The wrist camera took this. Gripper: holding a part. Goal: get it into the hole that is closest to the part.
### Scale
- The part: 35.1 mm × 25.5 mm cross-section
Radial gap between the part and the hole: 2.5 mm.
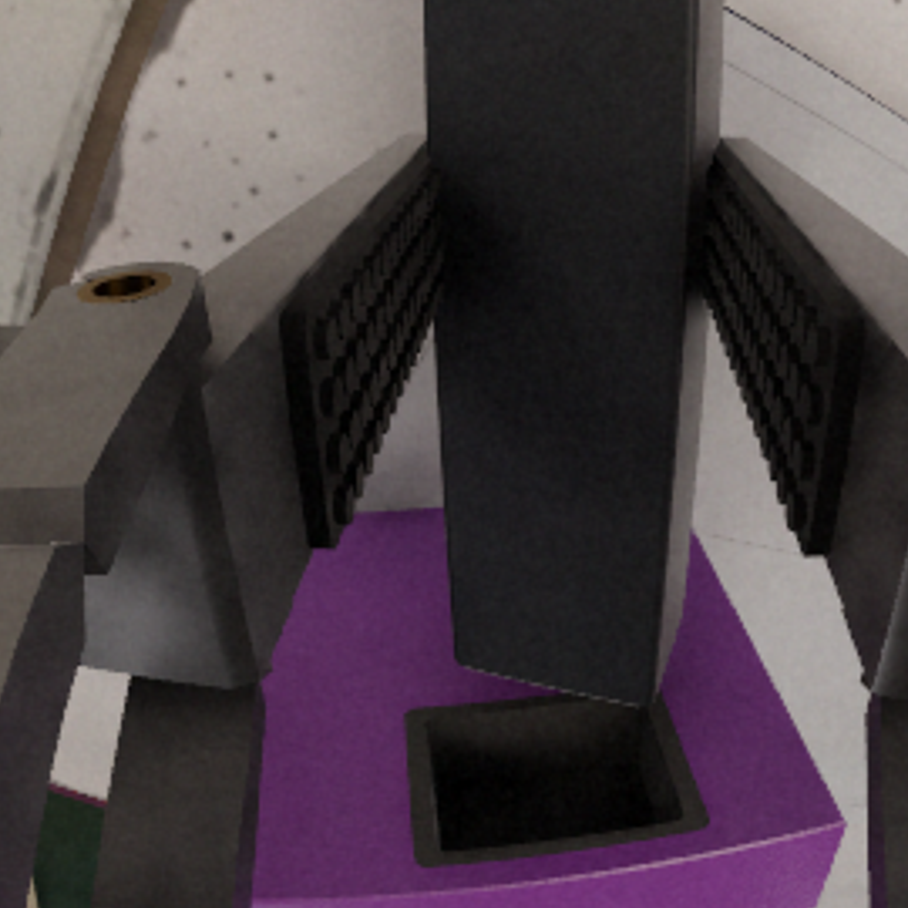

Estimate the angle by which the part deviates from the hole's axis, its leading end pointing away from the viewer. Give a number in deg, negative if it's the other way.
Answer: -0.7
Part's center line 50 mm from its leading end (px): [576, 391]
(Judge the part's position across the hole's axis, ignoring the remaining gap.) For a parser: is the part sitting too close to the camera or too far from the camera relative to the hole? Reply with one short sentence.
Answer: It is too far from the camera.
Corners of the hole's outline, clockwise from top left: [424, 718], [641, 693], [686, 818], [436, 852]
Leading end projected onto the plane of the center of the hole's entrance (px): [571, 692]
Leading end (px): [571, 643]
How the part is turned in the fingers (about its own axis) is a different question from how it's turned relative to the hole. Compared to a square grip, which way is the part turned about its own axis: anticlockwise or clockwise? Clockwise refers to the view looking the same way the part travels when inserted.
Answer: Clockwise
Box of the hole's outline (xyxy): [424, 693, 686, 852]
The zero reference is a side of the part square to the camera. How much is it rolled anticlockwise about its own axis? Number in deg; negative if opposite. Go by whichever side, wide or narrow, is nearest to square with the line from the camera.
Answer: -16.2
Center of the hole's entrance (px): [548, 769]
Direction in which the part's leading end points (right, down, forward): [0.00, 0.93, 0.36]
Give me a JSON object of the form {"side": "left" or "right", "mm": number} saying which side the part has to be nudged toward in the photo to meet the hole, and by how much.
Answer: {"side": "left", "mm": 4.0}
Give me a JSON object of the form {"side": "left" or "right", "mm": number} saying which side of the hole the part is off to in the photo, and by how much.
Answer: {"side": "right", "mm": 4.0}
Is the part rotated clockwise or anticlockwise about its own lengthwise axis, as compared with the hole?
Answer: Clockwise
